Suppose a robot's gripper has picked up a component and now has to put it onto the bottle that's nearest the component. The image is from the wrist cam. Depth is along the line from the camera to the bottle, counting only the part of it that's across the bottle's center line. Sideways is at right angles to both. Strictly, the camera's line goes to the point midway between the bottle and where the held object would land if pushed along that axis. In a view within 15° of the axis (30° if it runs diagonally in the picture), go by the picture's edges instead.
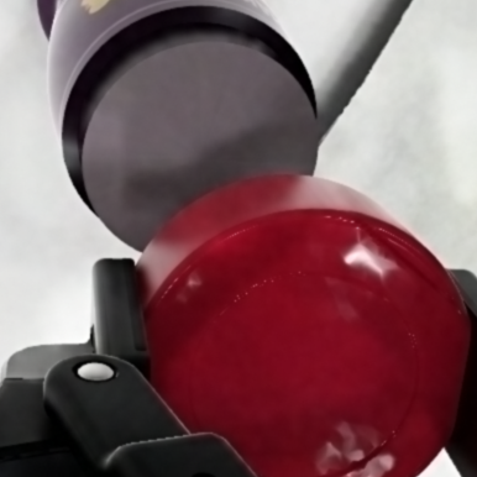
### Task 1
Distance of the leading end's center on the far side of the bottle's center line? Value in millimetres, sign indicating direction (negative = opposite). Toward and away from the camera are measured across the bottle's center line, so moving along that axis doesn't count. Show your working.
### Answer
Leading end at [274, 325], bottle at [200, 158]
Gap along the axis ≈ 30.8 mm
Pushed straight on, it lands at [235, 235]
Its miss has a component of 84.5 px to the far side
Scale that way ≈ 4.89 px/mm
Offset = 84.5 / 4.89 = 17.3 mm
Answer: 17.3
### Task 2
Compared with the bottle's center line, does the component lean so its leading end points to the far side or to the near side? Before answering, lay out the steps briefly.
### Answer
Leading end at [274, 325]
20 mm back along its center line: [302, 378]
If it were straight, that would be at [307, 400]
The difference has a component of 20.9 px to the near side
At about 5.49 px/mm, that's 20.9 / 5.49 = 3.8 mm
Its back end leans asin(3.8 / 20) = 11° that way, so its leading end points to the far side
Answer: Far side
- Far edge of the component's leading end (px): [329, 449]
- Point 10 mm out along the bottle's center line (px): [211, 182]
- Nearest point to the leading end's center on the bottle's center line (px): [236, 240]
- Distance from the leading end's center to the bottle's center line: 17.3 mm
